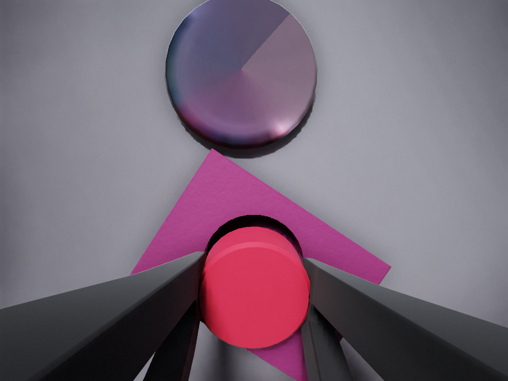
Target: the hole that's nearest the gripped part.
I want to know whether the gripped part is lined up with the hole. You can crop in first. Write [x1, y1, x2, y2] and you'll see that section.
[170, 181, 370, 381]
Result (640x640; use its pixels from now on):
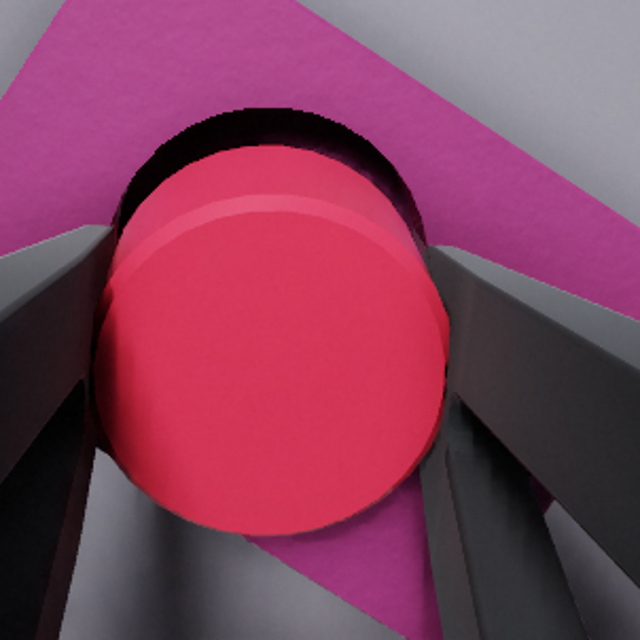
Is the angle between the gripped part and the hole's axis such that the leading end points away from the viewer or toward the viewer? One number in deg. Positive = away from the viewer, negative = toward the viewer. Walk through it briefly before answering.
Leading end at (266, 297)
10 mm back along its center line: (268, 351)
If it were straight, that would be at (268, 340)
The difference has a component of 11.9 px away from the viewer
At about 11.62 px/mm, that's 11.9 / 11.62 = 1.0 mm
Its tail end leans asin(1.0 / 10) = 6° that way, so its leading end points toward the viewer
=> -6
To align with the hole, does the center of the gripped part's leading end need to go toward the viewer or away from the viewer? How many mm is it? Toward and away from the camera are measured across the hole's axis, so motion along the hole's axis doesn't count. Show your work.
Leading end at (266, 297), hole at (267, 267)
Gap along the axis ≈ 3.3 mm
Pushed straight in, it lands at (265, 285)
Its miss has a component of 17.3 px away from the viewer
Scale that way ≈ 9.93 px/mm
Offset = 17.3 / 9.93 = 1.7 mm
=> toward, 1.7 mm
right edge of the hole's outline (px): (428, 255)
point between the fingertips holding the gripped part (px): (265, 299)
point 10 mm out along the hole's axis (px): (270, 305)
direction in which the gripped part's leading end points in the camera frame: [-0.03, -0.16, 0.99]
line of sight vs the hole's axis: 18 degrees
